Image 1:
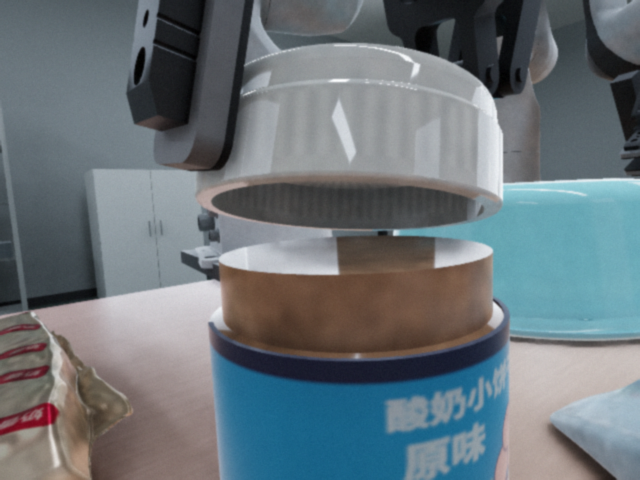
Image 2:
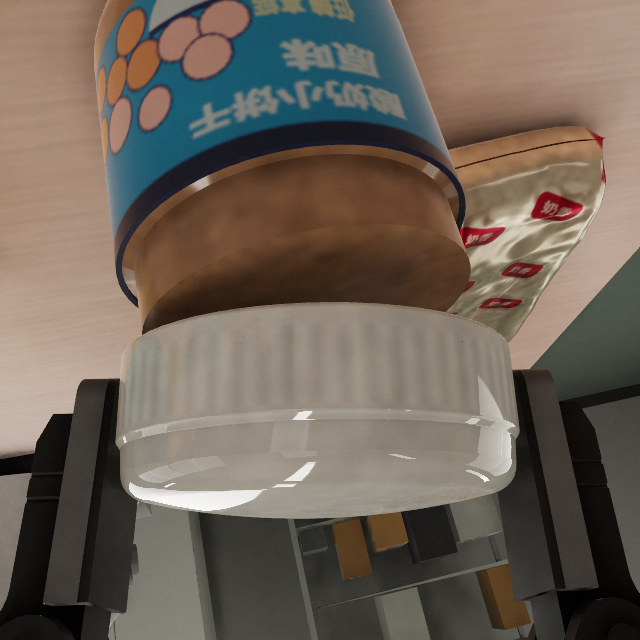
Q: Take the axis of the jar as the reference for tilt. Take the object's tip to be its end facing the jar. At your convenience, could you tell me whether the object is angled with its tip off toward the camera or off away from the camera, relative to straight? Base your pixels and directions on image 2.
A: Toward
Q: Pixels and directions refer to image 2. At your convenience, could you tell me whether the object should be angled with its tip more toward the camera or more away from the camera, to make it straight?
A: Away
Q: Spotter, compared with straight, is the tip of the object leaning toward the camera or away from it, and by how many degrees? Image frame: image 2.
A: Toward the camera, 5°
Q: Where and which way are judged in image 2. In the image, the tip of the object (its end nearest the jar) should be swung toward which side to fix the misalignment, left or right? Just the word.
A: left
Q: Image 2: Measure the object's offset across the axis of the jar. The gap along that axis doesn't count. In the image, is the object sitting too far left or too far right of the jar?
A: Left
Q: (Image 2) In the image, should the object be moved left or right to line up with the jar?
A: Right
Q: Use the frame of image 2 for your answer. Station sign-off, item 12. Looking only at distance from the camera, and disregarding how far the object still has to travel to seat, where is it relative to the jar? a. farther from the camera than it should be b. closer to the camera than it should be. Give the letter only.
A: a
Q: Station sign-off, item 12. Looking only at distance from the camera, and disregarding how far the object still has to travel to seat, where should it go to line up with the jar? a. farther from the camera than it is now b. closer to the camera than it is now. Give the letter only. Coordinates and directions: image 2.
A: b
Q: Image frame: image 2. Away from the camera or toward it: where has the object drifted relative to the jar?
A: Away from it
